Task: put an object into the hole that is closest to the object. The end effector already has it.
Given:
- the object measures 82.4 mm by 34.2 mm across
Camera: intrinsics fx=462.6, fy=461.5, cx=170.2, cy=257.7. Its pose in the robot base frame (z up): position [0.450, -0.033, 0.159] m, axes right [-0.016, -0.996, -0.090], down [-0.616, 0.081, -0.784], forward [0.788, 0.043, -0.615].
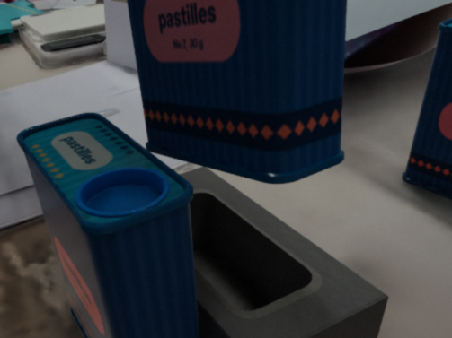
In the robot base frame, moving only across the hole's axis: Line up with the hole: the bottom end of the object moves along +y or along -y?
+y
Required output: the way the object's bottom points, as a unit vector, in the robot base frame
[-0.18, -0.03, -0.98]
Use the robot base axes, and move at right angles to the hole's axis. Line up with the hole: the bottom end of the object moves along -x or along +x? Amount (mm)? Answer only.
2.1 mm -x
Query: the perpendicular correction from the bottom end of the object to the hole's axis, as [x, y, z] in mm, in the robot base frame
[-2.1, 6.0, 0.0]
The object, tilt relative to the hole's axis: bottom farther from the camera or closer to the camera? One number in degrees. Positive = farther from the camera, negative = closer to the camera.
-10
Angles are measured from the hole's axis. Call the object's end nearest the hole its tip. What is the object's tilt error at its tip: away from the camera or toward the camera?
The tip is off by 10° toward the camera.
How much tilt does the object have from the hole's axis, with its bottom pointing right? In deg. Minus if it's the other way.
3
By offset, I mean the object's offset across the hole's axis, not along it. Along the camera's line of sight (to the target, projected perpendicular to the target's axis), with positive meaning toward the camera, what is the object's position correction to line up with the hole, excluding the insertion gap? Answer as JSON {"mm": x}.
{"mm": 2.7}
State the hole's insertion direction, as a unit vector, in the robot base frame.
[0.00, 0.00, -1.00]
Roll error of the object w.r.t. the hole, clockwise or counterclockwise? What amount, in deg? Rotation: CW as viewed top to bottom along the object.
8° counterclockwise
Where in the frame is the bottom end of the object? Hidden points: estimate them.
(232, 153)
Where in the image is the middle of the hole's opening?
(220, 241)
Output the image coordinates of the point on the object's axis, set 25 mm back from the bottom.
(228, 85)
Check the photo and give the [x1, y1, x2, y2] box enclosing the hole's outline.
[147, 193, 312, 309]
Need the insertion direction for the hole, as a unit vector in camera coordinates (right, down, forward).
[0.09, 0.78, 0.61]
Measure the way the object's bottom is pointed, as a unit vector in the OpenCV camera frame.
[0.13, 0.88, 0.46]
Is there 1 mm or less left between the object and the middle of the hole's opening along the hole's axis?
No
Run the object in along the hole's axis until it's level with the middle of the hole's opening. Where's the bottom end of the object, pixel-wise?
(233, 237)
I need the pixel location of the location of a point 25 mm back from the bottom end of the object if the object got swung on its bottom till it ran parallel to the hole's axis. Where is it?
(232, 87)
